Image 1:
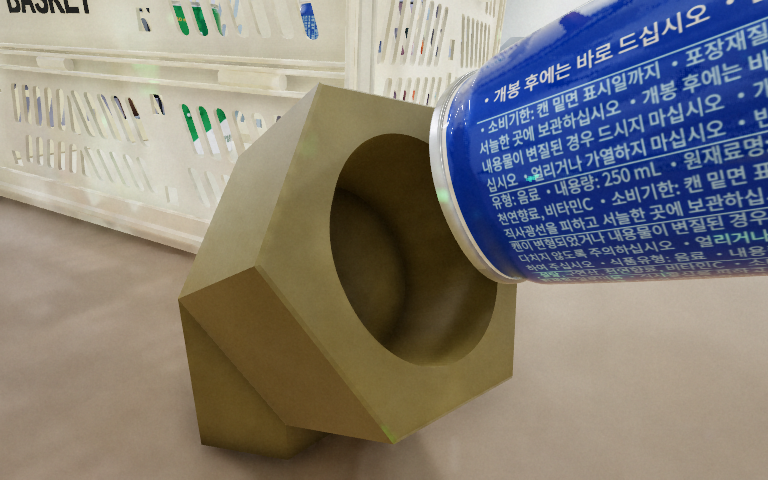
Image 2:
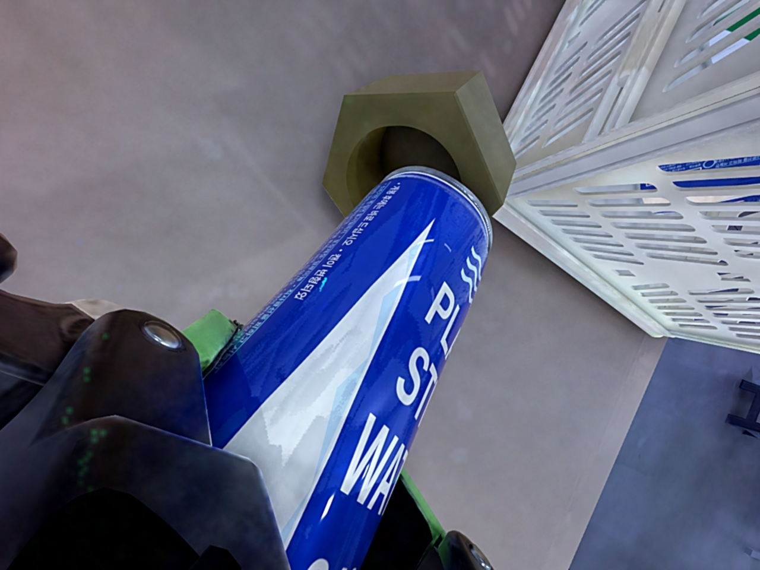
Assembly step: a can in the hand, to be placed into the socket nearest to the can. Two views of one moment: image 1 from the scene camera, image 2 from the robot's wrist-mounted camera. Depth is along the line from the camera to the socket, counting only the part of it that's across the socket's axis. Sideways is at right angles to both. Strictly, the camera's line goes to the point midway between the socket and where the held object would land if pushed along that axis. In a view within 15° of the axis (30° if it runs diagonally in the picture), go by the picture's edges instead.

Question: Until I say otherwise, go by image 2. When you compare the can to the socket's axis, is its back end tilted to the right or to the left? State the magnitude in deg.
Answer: 0.3° left

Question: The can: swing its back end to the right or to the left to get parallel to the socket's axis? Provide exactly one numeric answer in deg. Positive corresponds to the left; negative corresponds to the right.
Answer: -0.3

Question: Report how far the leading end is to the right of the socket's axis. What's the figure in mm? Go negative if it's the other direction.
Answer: 18

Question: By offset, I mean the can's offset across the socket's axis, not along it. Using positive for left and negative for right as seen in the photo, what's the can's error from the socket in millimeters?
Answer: -18 mm

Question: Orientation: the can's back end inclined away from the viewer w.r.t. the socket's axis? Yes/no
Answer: yes

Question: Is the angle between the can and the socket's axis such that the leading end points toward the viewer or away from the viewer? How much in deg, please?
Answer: 6.7° toward

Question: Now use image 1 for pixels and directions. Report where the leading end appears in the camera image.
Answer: (497, 177)

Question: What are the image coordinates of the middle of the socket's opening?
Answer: (427, 244)

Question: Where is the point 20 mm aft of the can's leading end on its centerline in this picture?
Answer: (585, 154)

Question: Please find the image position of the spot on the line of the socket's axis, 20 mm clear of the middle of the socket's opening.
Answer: (500, 222)

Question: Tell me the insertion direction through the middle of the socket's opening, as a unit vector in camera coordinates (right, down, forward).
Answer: [-0.65, 0.23, 0.72]

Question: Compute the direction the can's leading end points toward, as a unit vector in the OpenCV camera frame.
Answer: [-0.70, 0.13, 0.70]

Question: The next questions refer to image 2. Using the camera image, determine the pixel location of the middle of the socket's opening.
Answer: (400, 193)

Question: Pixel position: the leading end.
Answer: (427, 227)

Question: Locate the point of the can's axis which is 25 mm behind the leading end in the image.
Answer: (400, 268)

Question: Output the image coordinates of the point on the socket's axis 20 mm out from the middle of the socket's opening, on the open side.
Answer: (380, 215)

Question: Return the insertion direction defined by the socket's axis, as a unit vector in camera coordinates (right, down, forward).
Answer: [0.43, -0.65, 0.63]

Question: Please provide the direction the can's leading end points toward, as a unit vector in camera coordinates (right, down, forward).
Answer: [0.48, -0.70, 0.54]

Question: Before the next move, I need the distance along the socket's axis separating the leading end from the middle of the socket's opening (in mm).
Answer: 14

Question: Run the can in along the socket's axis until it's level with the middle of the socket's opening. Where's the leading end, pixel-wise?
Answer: (437, 211)

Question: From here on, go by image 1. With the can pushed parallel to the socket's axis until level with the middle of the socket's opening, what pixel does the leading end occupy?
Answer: (452, 195)

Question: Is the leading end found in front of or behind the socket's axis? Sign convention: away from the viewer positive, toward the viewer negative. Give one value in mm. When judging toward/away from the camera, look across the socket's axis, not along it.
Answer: 16

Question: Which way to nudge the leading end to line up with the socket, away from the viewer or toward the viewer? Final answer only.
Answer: toward
